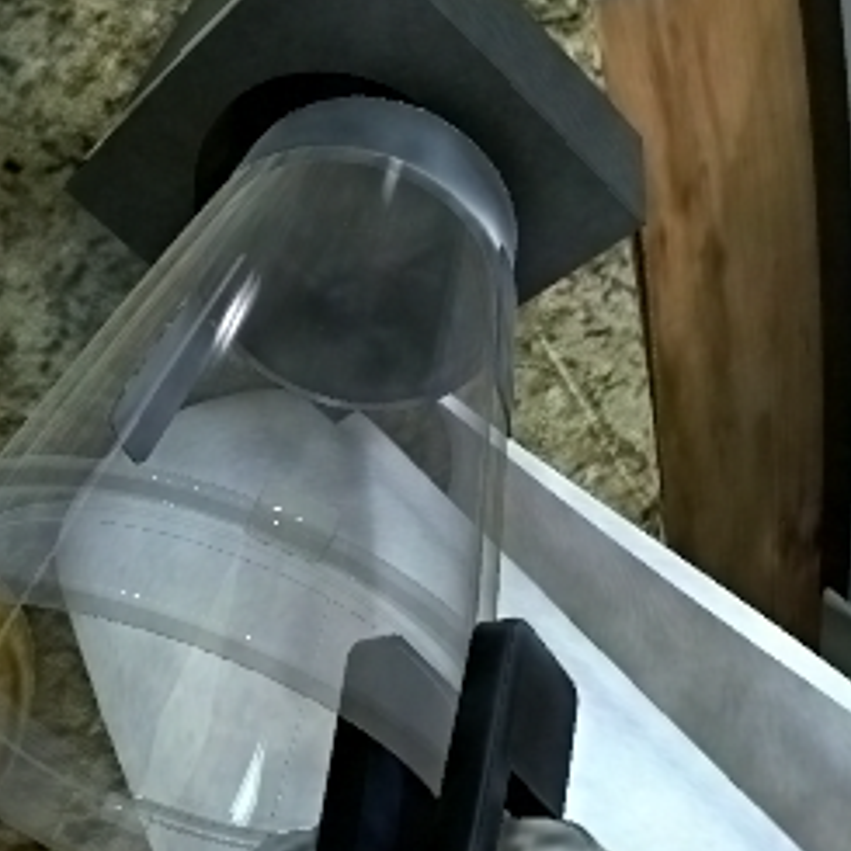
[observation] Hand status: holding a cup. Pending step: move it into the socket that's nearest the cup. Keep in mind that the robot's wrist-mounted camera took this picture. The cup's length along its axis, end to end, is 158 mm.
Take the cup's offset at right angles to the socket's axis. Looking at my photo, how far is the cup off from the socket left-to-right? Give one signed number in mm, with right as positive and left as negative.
+11.2 mm

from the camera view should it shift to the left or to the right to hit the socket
to the left
